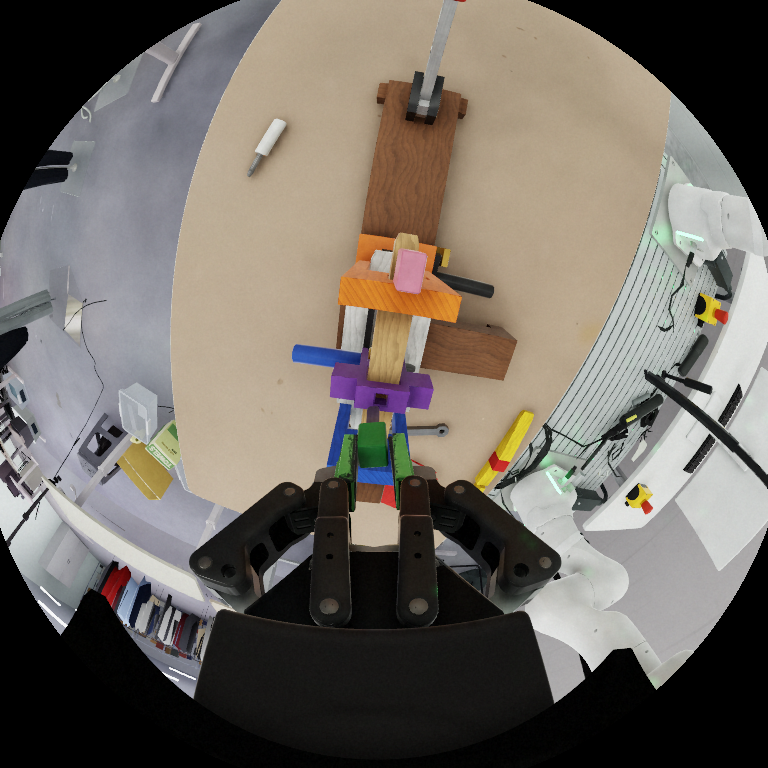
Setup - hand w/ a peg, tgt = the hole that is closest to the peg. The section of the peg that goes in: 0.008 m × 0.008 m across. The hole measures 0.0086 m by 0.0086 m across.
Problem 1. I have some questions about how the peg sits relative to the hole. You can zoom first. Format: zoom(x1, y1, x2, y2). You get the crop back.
zoom(330, 360, 430, 460)
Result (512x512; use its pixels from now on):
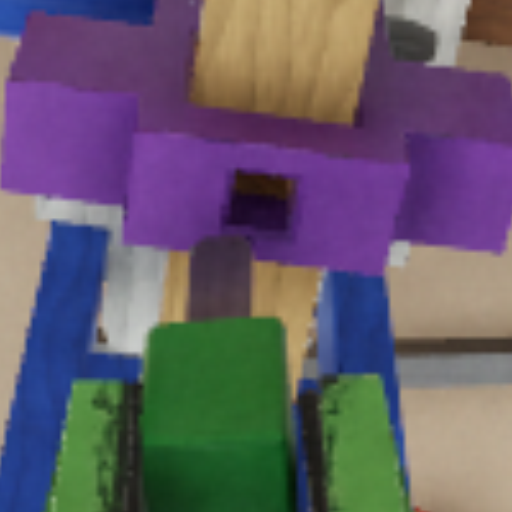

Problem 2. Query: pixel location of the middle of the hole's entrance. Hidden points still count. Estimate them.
[262, 205]

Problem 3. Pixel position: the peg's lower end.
[224, 251]

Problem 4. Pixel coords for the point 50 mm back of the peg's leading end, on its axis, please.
[218, 489]

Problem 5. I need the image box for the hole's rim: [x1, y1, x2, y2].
[222, 171, 303, 239]

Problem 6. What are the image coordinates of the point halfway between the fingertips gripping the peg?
[224, 449]

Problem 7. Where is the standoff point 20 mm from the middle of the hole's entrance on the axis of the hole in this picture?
[261, 295]

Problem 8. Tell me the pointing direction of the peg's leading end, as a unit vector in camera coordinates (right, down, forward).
[-0.02, -0.42, 0.91]

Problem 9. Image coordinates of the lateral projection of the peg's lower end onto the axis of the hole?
[262, 210]

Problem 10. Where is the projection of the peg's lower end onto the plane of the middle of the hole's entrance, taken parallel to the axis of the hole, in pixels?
[224, 247]

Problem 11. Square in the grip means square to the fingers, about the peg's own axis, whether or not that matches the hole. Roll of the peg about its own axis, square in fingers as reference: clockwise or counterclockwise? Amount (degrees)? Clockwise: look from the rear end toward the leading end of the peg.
Counterclockwise, 6°

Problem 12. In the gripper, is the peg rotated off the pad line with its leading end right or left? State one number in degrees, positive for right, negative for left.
0

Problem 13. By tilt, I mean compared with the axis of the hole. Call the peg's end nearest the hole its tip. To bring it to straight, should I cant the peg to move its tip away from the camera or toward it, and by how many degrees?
Tip toward the camera, 5°

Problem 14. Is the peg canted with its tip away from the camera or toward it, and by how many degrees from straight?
Tip away from the camera, 5°

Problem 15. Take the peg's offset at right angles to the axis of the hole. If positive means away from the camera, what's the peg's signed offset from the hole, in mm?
+6.7 mm

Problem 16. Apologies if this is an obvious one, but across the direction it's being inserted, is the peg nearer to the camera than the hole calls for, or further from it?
further

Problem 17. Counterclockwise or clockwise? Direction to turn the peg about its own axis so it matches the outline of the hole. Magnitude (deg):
Clockwise, 13°
